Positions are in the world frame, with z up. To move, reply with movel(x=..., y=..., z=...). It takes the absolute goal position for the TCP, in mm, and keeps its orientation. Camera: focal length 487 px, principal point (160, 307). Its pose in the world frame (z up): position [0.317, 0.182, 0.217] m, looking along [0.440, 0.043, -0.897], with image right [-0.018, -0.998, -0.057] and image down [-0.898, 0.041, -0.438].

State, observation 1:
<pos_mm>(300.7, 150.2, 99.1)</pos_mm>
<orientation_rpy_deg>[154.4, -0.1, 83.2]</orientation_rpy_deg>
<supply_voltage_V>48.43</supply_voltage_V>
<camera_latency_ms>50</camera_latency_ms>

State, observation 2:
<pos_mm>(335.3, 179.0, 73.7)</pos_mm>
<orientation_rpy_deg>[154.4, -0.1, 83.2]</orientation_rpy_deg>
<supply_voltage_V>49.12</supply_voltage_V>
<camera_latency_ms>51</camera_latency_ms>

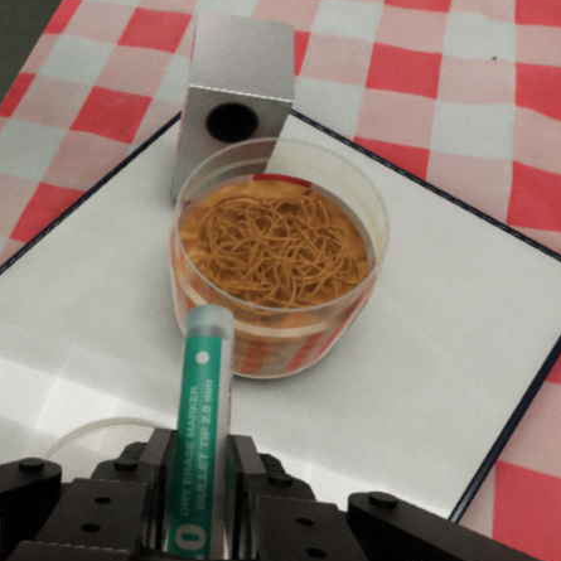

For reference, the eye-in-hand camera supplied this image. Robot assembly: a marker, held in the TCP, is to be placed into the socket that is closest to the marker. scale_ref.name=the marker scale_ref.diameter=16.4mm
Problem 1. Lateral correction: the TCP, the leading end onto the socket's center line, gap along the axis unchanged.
movel(x=334.9, y=176.4, z=69.6)

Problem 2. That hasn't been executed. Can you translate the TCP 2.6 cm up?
movel(x=335.3, y=179.0, z=99.7)

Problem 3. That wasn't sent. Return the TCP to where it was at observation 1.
movel(x=300.7, y=150.2, z=99.1)
